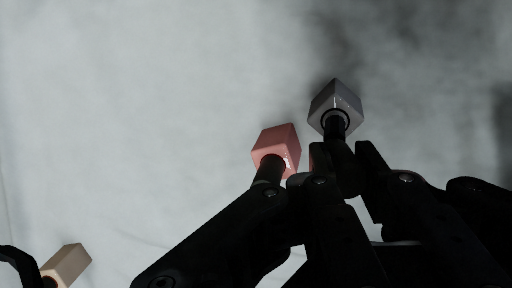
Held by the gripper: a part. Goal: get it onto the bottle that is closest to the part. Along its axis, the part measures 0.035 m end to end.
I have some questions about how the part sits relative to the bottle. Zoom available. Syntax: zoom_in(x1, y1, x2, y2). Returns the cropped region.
zoom_in(280, 100, 380, 200)
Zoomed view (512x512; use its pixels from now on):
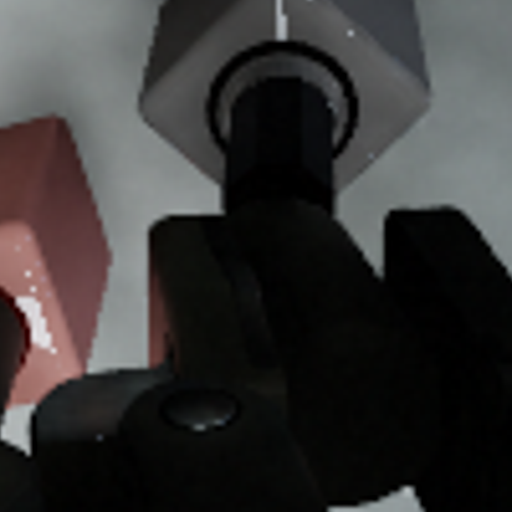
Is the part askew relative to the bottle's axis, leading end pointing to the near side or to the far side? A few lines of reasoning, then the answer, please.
Leading end at (275, 277)
30 mm back along its center line: (336, 395)
If it were straight, that would be at (270, 427)
The difference has a component of 32.3 px to the near side
At about 10.29 px/mm, that's 32.3 / 10.29 = 3.1 mm
Its rear end leans asin(3.1 / 30) = 6° that way, so its leading end points to the far side
So: Far side
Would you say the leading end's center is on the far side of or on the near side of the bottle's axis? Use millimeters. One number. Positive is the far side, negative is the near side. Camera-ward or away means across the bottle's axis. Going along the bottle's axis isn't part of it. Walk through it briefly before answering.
Leading end at (275, 277), bottle at (278, 215)
Gap along the axis ≈ 15.6 mm
Pushed straight on, it lands at (277, 215)
Its miss has a component of 0.6 px to the near side
Scale that way ≈ 8.52 px/mm
Offset = 0.6 / 8.52 = 0.1 mm
So: -0.1
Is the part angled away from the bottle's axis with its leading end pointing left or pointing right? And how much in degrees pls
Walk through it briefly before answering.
Leading end at (275, 277)
30 mm back along its center line: (336, 395)
If it were straight, that would be at (270, 427)
The difference has a component of 64.7 px right
At about 12.1 px/mm, that's 64.7 / 12.1 = 5.3 mm
Its rear end leans asin(5.3 / 30) = 10° that way, so its leading end points left
So: Left, 10°
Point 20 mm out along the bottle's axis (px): (276, 297)
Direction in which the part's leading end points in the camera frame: [0.04, -0.30, 0.95]
